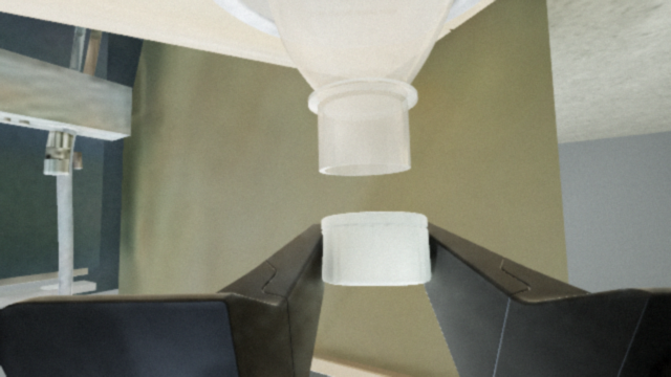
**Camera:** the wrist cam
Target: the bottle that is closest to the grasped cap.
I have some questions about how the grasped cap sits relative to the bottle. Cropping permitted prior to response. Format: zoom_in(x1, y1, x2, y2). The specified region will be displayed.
zoom_in(280, 120, 470, 310)
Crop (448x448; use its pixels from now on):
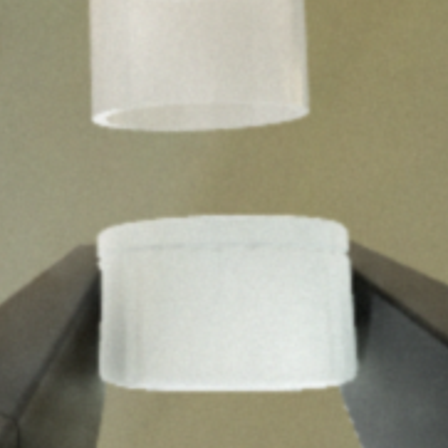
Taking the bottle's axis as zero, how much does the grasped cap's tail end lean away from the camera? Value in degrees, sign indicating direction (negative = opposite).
-8
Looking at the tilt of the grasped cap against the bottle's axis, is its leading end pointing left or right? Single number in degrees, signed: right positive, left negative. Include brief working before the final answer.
Leading end at (220, 232)
10 mm back along its center line: (223, 308)
If it were straight, that would be at (222, 308)
The difference has a component of 0.4 px right
At about 7.69 px/mm, that's 0.4 / 7.69 = 0.1 mm
Its tail end leans asin(0.1 / 10) = 1° that way, so its leading end points left
Final answer: -1
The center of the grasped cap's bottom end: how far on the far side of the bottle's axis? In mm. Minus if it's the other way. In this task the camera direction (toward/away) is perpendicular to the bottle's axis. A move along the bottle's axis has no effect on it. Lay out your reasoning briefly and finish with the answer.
Leading end at (220, 232), bottle at (199, 117)
Gap along the axis ≈ 13.4 mm
Pushed straight on, it lands at (217, 131)
Its miss has a component of 14.3 px farther from the camera
Scale that way ≈ 1.01 px/mm
Offset = 14.3 / 1.01 = 14.2 mm
Final answer: 14.2
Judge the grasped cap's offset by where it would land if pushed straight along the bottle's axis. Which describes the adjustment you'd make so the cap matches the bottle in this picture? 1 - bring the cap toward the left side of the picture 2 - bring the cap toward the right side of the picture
1
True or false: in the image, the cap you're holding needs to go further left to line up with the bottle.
True
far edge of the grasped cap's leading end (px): (219, 244)
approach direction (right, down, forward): [-0.02, -1.00, 0.08]
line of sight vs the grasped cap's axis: 83°
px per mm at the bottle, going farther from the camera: 1.2
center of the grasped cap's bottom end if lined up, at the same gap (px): (202, 234)
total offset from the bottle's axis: 14.3 mm
